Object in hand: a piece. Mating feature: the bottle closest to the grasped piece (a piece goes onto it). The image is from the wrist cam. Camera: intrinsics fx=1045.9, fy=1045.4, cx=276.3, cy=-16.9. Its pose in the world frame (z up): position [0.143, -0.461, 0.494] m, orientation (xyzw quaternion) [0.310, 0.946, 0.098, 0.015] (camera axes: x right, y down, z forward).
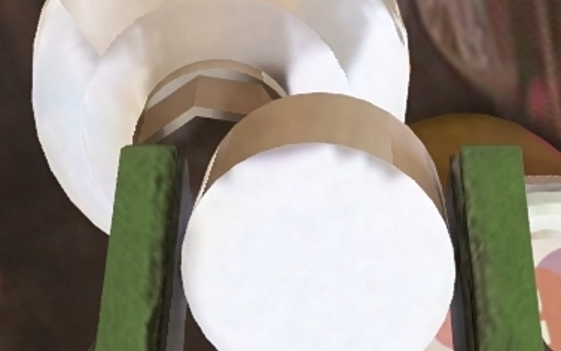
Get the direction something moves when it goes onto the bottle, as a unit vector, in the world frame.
[0.00, 0.00, -1.00]

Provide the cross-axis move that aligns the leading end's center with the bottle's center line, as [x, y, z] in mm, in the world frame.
[14.9, -5.4, 0.0]
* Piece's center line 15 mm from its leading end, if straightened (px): [331, 254]
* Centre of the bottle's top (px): [214, 190]
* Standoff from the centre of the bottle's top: 16.4 mm

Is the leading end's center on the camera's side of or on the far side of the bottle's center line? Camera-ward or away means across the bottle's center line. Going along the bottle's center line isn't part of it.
Camera's side

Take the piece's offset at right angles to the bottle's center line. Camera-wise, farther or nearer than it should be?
Nearer
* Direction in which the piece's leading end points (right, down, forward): [0.08, -0.22, 0.97]
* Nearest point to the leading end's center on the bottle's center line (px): [211, 237]
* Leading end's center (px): [321, 205]

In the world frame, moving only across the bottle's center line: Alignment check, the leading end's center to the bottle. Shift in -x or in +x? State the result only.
+x

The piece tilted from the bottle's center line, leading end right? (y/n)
Yes

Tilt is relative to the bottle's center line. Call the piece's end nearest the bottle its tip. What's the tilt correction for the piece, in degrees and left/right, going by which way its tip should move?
6° left

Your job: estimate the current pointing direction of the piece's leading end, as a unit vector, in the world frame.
[-0.10, 0.04, -0.99]
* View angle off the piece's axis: 25°
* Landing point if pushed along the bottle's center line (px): [313, 162]
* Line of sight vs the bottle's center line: 22°

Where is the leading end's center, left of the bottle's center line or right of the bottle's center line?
Right

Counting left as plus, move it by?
15.4 mm
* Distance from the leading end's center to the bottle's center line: 15.8 mm
